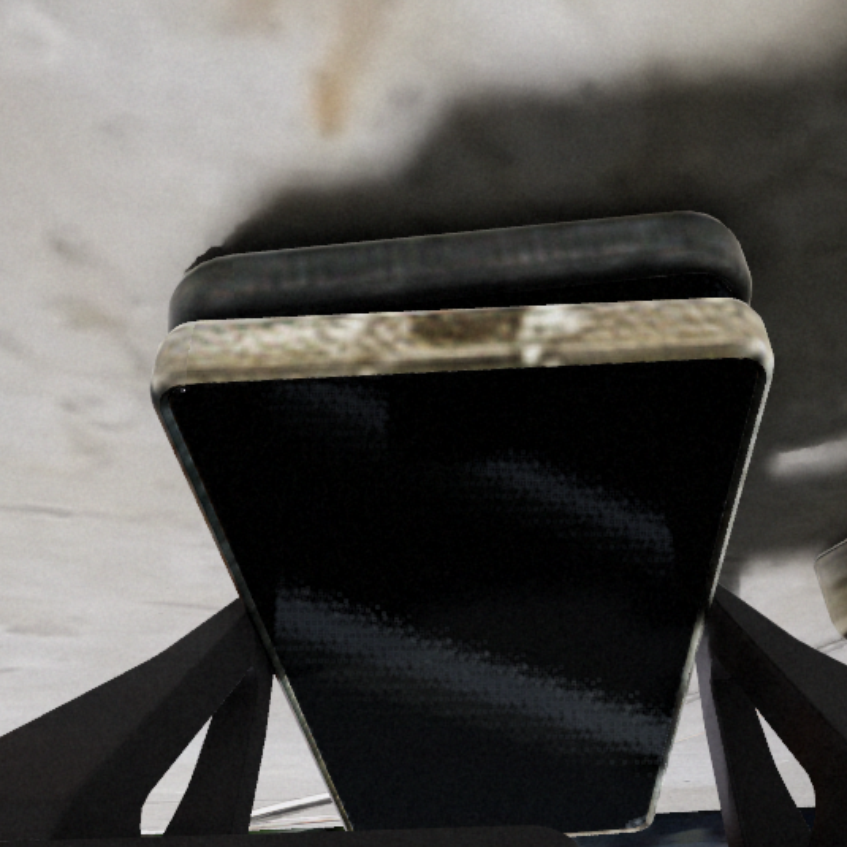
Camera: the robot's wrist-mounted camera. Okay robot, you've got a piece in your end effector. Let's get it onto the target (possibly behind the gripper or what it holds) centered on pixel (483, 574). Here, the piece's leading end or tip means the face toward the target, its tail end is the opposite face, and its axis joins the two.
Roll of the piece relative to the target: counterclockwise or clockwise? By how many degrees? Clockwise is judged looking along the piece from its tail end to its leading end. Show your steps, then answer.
Across its leading end, its midline runs from (291, 653) to (683, 628)
Matched to the target, that would run from (290, 651) to (683, 629)
So it's rolled about 1° counterclockwise
So: 1° counterclockwise
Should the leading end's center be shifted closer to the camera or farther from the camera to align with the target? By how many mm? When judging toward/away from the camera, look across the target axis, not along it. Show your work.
Leading end at (489, 640), target at (483, 574)
Gap along the axis ≈ 16.6 mm
Pushed straight on, it lands at (477, 564)
Its miss has a component of 10.3 px closer to the camera
Scale that way ≈ 2.16 px/mm
Offset = 10.3 / 2.16 = 4.8 mm
So: 4.8 mm farther
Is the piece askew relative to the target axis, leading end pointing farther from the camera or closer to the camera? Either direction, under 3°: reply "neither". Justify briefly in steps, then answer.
If it were straight, the piece would be seen about 68° from end-on
It's seen about 60° from end-on
Its tail end leans 68 - 60 = 8° closer to the camera, so its leading end points farther from the camera
So: farther
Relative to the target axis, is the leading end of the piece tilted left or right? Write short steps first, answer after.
Leading end at (489, 640)
10 mm back along its center line: (491, 686)
If it were straight, that would be at (497, 689)
The difference has a component of 4.9 px left
At about 5.32 px/mm, that's 4.9 / 5.32 = 0.9 mm
Its tail end leans asin(0.9 / 10) = 5° that way, so its leading end points right
So: right
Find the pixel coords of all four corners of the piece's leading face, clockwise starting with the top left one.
(152, 316), (763, 289), (645, 790), (356, 811)
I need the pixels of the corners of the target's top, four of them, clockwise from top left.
(145, 319), (771, 254), (629, 684), (343, 728)
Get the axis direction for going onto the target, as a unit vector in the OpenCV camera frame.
[-0.17, -0.87, 0.46]
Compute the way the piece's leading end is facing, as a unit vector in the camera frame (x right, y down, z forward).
[-0.08, -0.80, 0.59]
